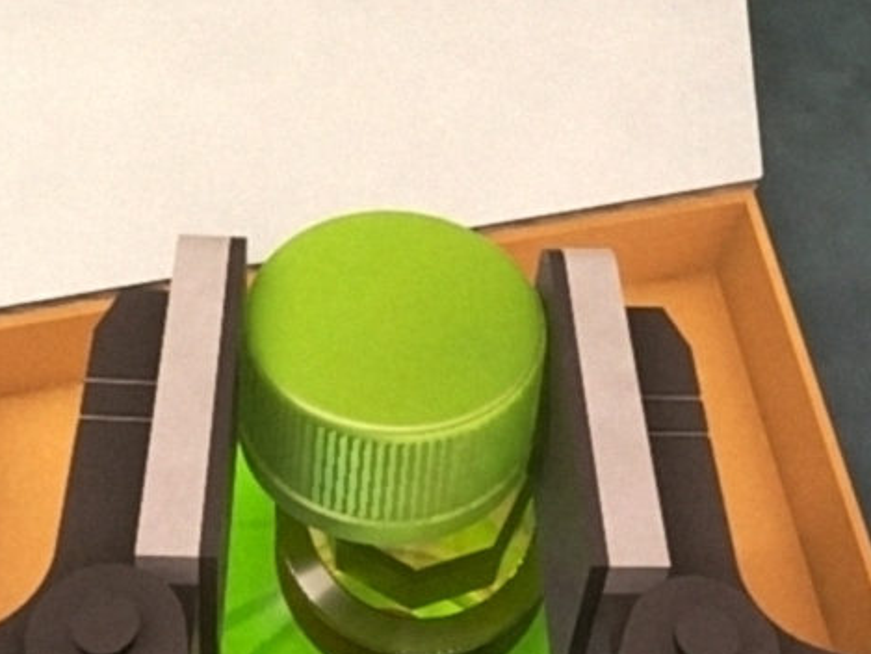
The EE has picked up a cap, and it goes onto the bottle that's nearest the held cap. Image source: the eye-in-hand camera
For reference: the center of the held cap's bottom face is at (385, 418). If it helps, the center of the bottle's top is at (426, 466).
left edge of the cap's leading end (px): (238, 400)
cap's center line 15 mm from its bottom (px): (395, 317)
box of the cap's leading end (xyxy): [237, 307, 532, 545]
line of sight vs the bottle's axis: 17 degrees
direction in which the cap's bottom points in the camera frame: [-0.08, 0.80, 0.60]
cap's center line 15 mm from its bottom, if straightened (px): (389, 365)
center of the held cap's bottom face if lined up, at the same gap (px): (433, 426)
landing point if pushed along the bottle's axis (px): (382, 458)
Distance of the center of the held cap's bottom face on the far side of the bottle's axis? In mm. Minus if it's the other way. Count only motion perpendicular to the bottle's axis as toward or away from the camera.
0.2
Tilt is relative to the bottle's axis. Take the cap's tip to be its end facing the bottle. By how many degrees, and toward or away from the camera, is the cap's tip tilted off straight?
20 degrees, toward the camera.
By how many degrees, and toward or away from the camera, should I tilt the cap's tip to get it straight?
20 degrees, away from the camera.
